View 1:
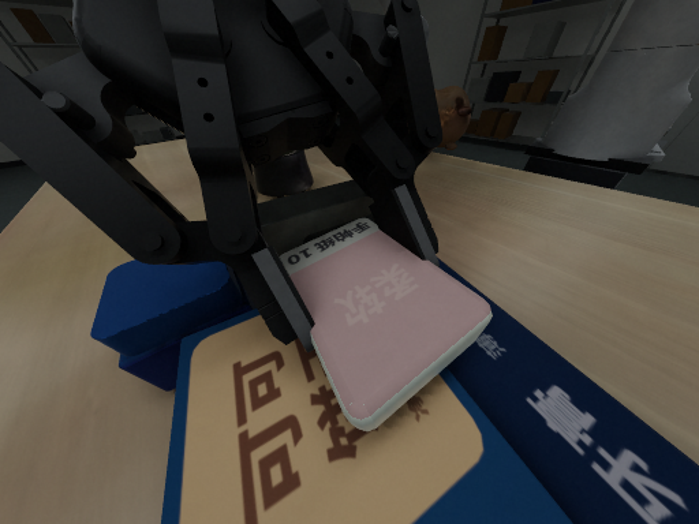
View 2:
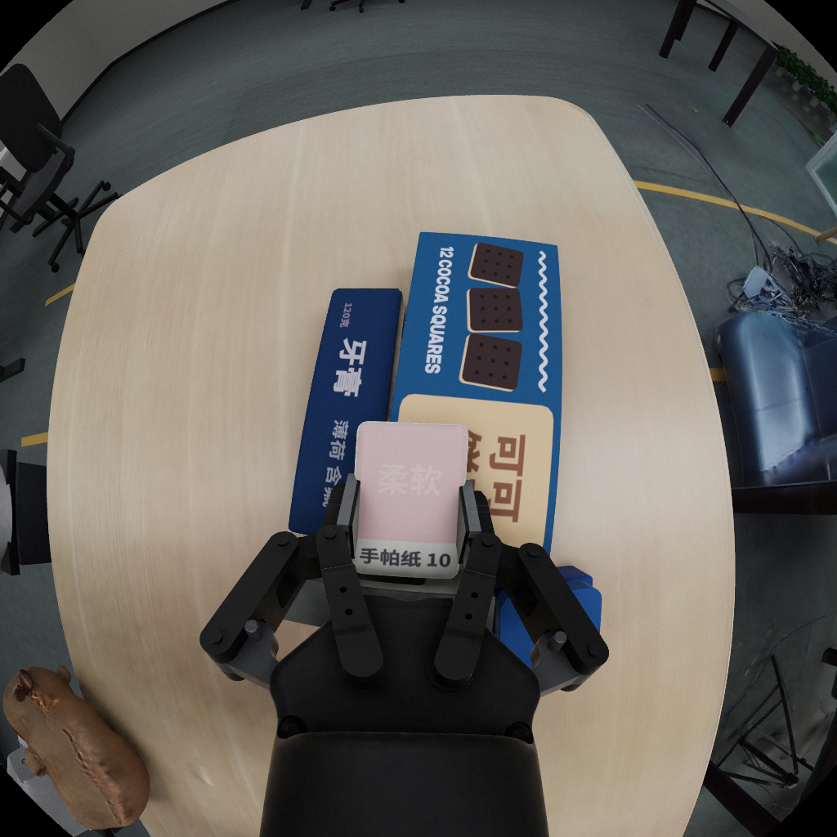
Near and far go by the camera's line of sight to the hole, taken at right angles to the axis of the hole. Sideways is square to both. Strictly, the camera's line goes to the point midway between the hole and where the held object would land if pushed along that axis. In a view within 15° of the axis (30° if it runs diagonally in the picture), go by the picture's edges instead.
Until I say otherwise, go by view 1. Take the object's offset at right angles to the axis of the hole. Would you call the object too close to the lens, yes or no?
Yes
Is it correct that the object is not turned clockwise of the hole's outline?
Yes
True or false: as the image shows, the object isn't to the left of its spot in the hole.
False
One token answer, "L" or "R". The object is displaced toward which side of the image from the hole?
L
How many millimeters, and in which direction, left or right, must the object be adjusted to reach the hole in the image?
12.6 mm, right
